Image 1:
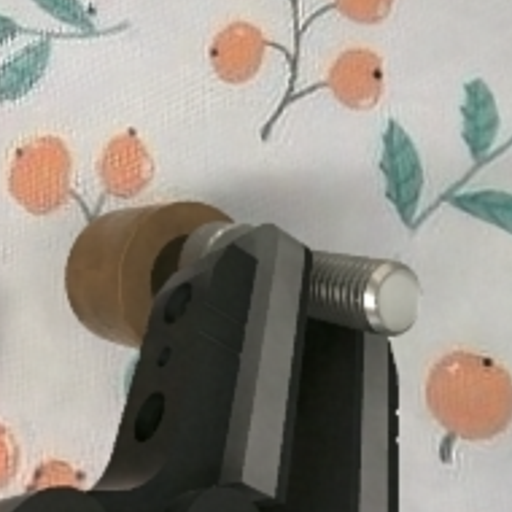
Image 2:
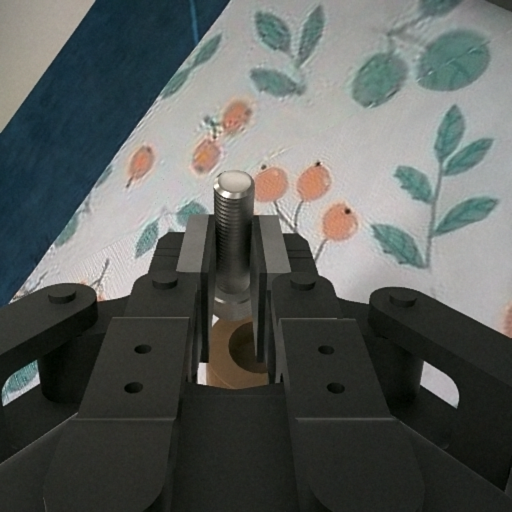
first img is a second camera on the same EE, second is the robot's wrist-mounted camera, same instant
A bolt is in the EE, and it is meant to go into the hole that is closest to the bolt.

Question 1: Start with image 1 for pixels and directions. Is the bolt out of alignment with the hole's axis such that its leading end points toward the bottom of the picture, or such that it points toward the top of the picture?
Up
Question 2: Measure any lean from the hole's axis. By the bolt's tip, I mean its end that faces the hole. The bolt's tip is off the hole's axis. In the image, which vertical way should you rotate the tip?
Down
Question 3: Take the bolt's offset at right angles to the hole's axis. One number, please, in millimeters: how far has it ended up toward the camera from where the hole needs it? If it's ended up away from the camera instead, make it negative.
+8.8 mm
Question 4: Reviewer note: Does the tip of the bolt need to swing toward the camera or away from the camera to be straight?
The tip needs to swing 3° toward the camera.
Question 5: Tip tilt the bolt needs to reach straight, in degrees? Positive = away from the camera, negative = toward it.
-3°
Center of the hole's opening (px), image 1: [192, 280]
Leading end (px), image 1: [214, 263]
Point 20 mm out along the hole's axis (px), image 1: [240, 284]
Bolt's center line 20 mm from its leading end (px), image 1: [271, 274]
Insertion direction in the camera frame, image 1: [-0.48, 0.11, 0.87]
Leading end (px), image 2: [232, 300]
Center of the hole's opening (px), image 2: [260, 346]
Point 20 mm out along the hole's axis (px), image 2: [263, 308]
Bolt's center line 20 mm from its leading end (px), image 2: [233, 258]
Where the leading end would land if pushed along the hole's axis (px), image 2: [230, 346]
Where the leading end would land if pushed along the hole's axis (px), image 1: [158, 261]
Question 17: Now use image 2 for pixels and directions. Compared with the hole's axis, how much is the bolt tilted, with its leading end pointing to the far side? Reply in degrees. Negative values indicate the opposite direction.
+5
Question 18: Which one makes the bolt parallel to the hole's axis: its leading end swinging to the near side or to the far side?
Near side
